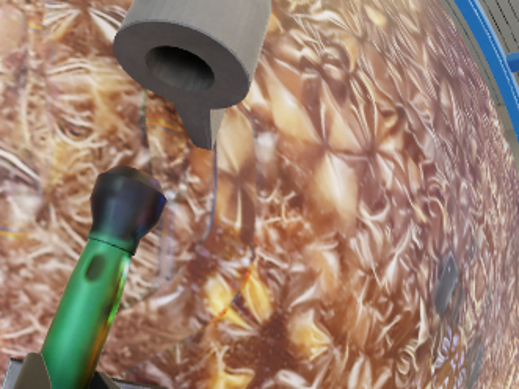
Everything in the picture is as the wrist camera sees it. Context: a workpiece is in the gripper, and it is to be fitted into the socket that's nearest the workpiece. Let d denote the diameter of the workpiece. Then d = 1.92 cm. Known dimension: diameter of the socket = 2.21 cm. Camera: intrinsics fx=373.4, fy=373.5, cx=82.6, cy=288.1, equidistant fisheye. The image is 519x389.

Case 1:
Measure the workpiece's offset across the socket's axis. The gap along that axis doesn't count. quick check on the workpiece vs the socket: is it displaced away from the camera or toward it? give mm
toward the camera, 5.0 mm

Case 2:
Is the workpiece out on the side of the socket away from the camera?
No

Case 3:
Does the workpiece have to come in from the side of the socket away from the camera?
No

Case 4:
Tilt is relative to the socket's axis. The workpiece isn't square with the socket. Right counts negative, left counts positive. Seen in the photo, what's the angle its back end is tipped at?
-2°
